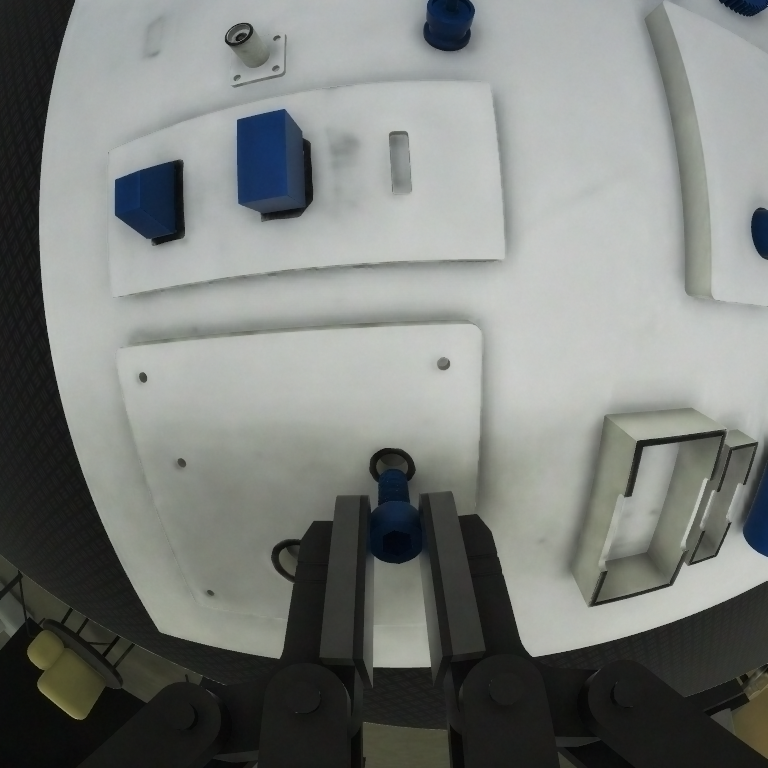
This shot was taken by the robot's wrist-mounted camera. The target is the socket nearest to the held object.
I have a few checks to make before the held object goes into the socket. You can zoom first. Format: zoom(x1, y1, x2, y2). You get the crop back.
zoom(330, 440, 470, 580)
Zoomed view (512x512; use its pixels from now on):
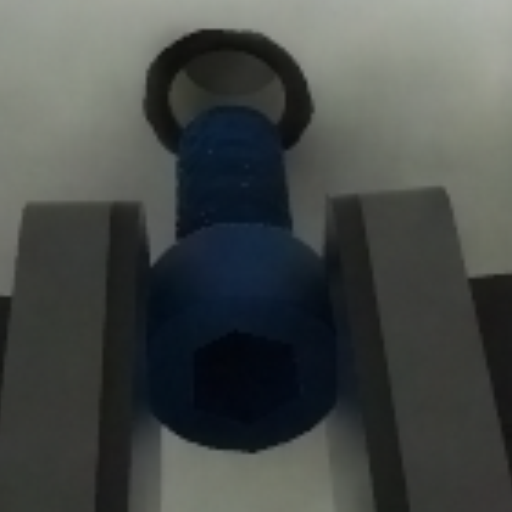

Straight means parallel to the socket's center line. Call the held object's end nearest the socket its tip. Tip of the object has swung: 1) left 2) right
1
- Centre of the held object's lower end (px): (229, 147)
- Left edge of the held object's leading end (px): (176, 144)
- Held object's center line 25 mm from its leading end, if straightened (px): (214, 355)

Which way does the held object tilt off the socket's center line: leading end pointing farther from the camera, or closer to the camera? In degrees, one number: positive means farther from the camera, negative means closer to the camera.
1.3
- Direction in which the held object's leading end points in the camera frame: [-0.01, -0.26, 0.97]
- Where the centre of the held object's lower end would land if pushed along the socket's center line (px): (230, 133)
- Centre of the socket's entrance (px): (227, 102)
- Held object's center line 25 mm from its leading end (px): (241, 349)

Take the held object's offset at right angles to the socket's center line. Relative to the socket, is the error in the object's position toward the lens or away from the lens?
Away from the lens

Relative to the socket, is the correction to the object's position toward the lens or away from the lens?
Toward the lens
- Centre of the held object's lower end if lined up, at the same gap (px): (226, 115)
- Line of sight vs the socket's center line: 28.9°
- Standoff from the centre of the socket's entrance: 2.2 mm
